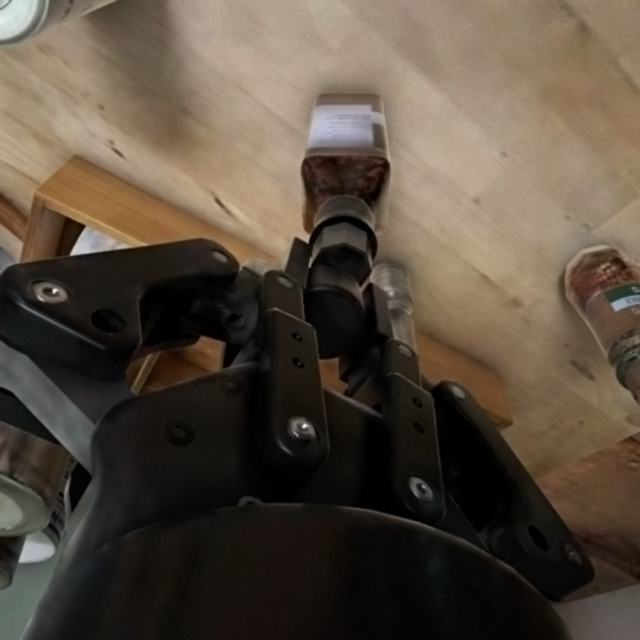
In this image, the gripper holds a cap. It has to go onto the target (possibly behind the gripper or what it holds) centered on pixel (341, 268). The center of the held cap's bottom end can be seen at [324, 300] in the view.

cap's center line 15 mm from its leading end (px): [323, 320]
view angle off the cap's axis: 26 degrees
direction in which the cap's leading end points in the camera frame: [0.01, -0.47, 0.88]
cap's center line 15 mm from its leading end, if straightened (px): [322, 328]
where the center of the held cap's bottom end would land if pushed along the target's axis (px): [325, 279]
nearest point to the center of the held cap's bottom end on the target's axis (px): [340, 289]
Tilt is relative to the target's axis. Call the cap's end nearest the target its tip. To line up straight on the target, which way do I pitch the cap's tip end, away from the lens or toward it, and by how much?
Toward the lens, 13°
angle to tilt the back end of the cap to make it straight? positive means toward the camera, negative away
-13°
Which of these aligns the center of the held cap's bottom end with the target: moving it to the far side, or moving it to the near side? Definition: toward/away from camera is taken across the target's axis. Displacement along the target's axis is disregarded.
near side
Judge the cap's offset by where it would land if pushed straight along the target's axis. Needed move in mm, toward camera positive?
5.3 mm
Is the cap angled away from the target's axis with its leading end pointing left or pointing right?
left
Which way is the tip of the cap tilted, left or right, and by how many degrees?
Left, 2 degrees
